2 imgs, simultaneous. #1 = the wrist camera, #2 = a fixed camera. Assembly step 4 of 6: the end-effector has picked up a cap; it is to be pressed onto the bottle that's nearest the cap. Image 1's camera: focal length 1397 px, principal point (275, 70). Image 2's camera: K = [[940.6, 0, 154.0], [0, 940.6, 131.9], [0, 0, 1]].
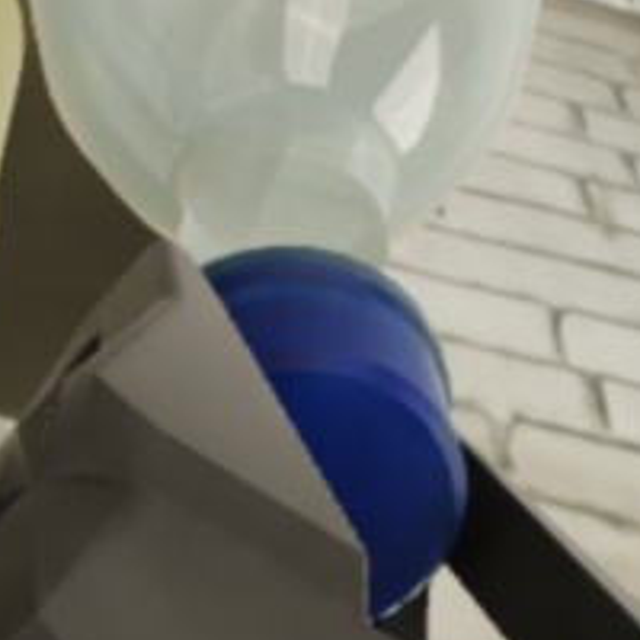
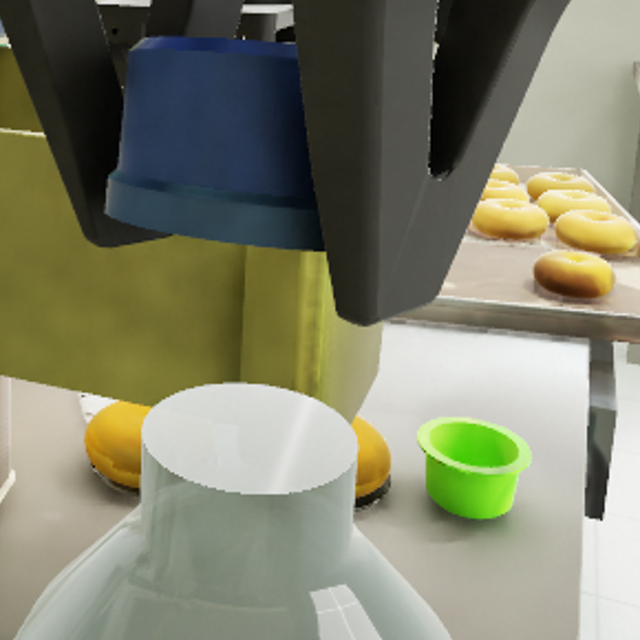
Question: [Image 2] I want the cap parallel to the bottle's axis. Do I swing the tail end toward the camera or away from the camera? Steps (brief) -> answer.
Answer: If it were straight, the cap would be seen about 73° from end-on
It's seen about 83° from end-on
Its tail end leans 83 - 73 = 10° away from the camera, so its leading end points toward the camera
=> Toward
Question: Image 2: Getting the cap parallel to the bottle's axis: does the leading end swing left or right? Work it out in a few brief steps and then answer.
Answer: Leading end at (257, 224)
20 mm back along its center line: (274, 52)
If it were straight, that would be at (265, 52)
The difference has a component of 9.7 px right
At about 8.91 px/mm, that's 9.7 / 8.91 = 1.1 mm
Its tail end leans asin(1.1 / 20) = 3° that way, so its leading end points left
=> Right
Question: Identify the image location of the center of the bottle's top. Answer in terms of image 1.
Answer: (283, 243)
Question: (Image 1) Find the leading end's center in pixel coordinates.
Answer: (282, 393)
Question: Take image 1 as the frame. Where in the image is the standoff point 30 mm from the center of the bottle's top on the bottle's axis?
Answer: (283, 415)
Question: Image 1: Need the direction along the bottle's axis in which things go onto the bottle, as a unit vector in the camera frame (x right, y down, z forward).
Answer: [0.01, -0.50, 0.87]
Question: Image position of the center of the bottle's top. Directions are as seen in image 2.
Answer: (248, 432)
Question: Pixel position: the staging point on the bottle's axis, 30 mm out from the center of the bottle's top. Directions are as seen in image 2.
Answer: (259, 194)
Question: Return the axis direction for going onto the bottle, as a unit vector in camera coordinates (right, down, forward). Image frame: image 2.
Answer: [-0.02, 0.98, 0.20]
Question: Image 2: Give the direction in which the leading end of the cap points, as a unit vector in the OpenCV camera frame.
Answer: [-0.10, 0.99, 0.03]
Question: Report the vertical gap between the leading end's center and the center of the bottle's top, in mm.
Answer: 26.4 mm
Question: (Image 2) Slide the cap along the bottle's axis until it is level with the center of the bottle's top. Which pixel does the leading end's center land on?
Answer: (248, 433)
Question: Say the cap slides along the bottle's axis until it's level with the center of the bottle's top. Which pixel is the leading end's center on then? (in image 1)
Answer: (283, 245)
